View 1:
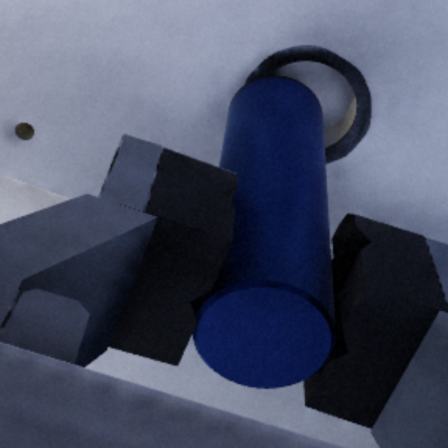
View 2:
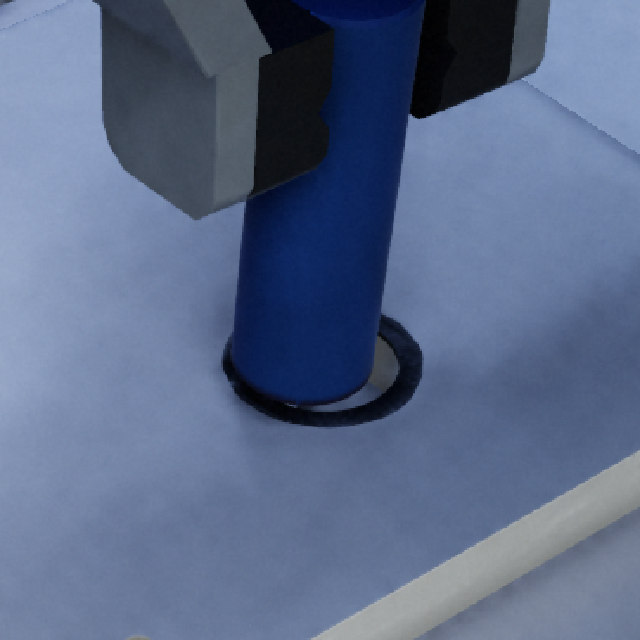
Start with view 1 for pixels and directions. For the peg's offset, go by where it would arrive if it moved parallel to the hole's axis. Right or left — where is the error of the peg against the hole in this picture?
Left
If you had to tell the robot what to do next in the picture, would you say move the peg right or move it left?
I'd say move it right.
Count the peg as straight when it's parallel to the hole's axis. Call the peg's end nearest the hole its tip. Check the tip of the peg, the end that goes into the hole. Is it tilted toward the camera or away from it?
Toward the camera
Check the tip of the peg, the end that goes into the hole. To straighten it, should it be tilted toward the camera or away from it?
Away from it
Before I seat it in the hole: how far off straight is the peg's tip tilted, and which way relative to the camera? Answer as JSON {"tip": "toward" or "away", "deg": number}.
{"tip": "toward", "deg": 4.3}
